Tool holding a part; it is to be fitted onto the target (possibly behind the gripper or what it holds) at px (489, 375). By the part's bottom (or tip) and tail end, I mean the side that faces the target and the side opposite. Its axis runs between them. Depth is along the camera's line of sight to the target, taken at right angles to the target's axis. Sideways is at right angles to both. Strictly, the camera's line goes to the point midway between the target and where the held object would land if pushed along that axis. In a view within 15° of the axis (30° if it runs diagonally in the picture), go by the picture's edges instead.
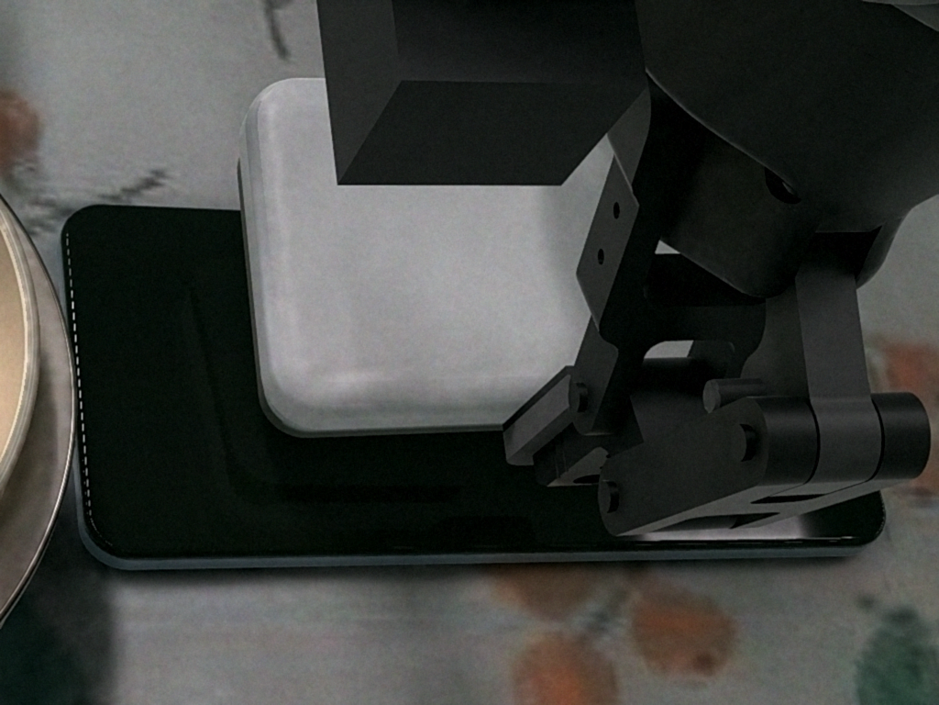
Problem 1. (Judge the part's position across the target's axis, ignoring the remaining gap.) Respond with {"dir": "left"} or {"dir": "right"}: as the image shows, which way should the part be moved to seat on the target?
{"dir": "right"}
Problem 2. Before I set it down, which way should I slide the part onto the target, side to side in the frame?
Right
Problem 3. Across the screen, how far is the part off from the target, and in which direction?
5.4 mm to the left
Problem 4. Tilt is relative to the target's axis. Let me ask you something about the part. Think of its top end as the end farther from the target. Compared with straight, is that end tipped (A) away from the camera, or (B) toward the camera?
B
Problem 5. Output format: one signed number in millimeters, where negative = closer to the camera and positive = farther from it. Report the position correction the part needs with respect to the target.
-9.4
